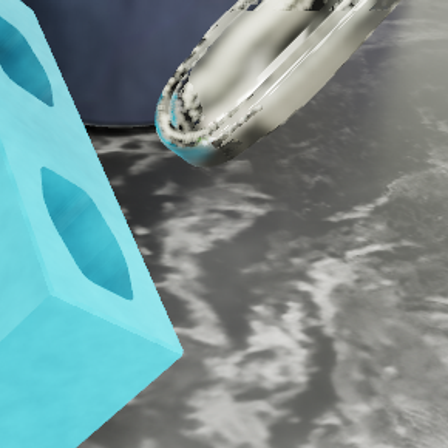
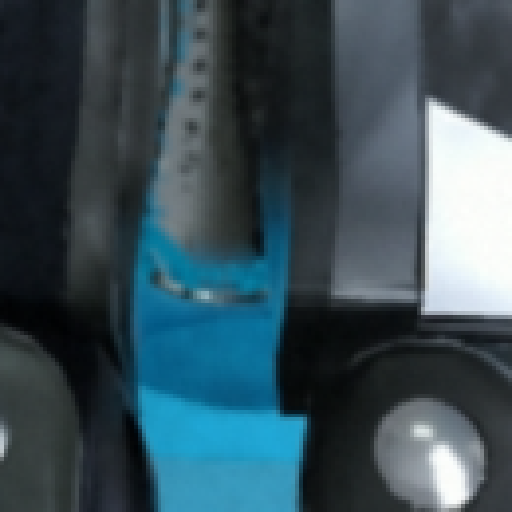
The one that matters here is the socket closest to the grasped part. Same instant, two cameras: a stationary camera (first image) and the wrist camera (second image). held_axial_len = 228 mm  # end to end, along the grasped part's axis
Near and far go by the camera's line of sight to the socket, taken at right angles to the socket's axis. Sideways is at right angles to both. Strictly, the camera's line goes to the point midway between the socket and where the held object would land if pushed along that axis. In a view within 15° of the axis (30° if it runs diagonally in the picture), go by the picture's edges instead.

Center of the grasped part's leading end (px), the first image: [170, 146]
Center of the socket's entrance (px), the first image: [86, 231]
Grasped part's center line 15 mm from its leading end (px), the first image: [242, 78]
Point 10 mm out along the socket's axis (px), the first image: [131, 188]
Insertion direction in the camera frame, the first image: [-0.75, 0.61, 0.27]
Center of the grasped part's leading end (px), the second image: [224, 274]
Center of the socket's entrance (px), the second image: [250, 339]
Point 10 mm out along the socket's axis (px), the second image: [250, 312]
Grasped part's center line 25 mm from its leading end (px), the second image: [225, 187]
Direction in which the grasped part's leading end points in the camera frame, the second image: [0.01, 0.51, 0.86]
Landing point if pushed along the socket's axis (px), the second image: [226, 326]
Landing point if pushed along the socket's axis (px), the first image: [88, 224]
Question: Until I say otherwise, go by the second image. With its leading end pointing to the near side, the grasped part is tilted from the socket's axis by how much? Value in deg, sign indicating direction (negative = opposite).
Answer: 0
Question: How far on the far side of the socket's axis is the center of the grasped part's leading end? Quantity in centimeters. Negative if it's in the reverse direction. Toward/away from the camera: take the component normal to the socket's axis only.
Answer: 0.16
